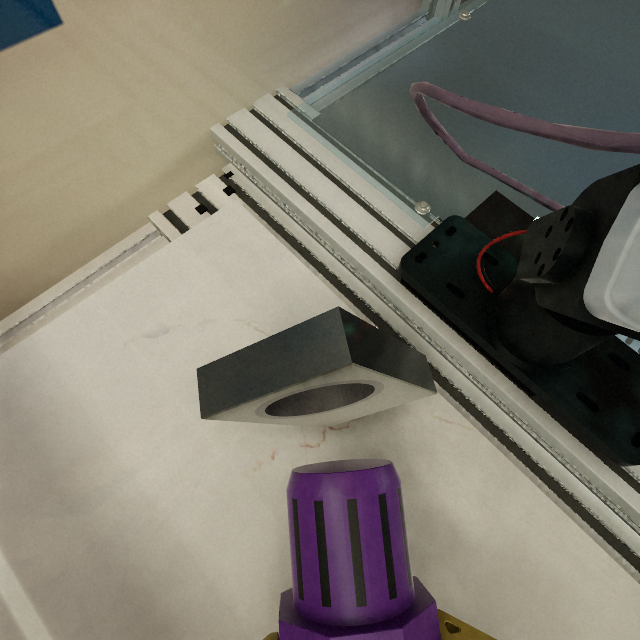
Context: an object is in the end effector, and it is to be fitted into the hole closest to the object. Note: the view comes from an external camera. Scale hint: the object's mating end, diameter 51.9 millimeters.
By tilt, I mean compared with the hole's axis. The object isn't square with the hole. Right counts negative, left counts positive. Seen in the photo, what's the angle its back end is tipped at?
7°
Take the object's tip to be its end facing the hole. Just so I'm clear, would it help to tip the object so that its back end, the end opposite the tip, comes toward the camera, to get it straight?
Yes
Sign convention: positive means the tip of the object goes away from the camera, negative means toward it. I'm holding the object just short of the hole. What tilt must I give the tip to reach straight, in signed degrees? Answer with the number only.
10
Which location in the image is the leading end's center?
(341, 465)
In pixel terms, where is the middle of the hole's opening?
(320, 401)
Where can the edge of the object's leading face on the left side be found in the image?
(290, 469)
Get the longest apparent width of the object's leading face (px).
103
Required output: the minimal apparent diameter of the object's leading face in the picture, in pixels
12
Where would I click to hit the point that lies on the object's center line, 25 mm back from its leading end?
(347, 523)
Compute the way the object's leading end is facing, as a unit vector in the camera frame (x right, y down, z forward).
[-0.09, -0.97, 0.22]
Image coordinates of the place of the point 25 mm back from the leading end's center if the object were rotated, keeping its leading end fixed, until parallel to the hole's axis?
(354, 524)
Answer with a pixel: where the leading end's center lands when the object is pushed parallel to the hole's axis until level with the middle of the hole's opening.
(328, 400)
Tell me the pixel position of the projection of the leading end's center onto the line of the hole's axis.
(333, 466)
